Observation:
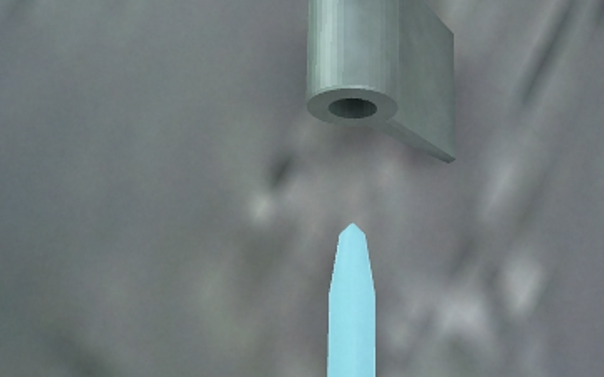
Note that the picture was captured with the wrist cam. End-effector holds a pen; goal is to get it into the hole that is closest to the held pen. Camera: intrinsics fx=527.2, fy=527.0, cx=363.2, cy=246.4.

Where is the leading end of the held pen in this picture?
(352, 222)

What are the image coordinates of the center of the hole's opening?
(352, 108)

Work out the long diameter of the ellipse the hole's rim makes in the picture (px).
49 px

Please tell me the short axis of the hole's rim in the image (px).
20 px

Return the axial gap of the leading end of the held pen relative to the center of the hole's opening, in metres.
0.0198 m

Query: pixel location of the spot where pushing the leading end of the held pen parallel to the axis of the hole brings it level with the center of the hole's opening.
(353, 117)

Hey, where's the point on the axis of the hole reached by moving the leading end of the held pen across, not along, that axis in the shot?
(351, 218)

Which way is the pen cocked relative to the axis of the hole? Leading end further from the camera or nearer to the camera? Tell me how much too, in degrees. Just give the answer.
nearer, 5 degrees

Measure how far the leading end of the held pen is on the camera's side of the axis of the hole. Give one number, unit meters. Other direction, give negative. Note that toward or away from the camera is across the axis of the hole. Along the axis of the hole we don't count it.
-0.0036

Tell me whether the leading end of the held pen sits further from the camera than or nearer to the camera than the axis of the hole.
further
